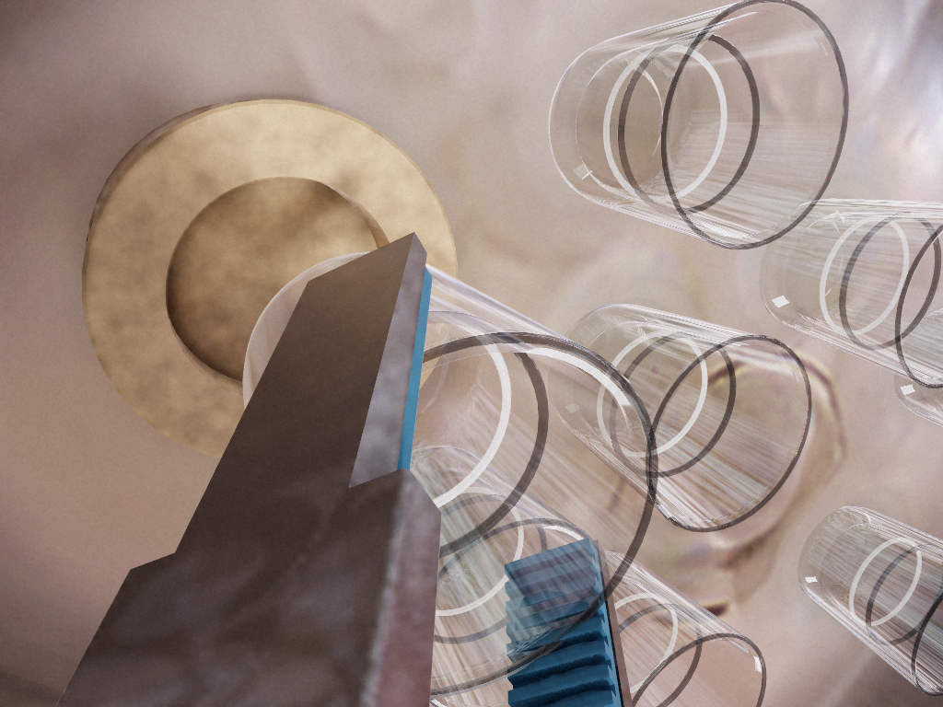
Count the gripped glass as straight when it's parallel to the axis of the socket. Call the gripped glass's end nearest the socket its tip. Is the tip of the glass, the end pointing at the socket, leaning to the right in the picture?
Yes
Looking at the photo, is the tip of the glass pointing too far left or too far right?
It's pointing too far right.
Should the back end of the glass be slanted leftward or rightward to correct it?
It should be slanted rightward.
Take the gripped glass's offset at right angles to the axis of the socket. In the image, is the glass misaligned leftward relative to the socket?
No
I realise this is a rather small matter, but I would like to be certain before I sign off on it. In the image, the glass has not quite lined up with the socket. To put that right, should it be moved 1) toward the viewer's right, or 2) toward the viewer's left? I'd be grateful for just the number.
2
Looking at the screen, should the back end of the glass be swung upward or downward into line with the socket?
upward
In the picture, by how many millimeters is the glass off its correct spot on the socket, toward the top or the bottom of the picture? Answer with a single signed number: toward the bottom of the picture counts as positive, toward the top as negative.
+10 mm
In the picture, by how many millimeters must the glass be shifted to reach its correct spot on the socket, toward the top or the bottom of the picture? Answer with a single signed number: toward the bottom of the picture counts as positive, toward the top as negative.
-10 mm
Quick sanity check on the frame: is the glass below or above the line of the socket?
Below
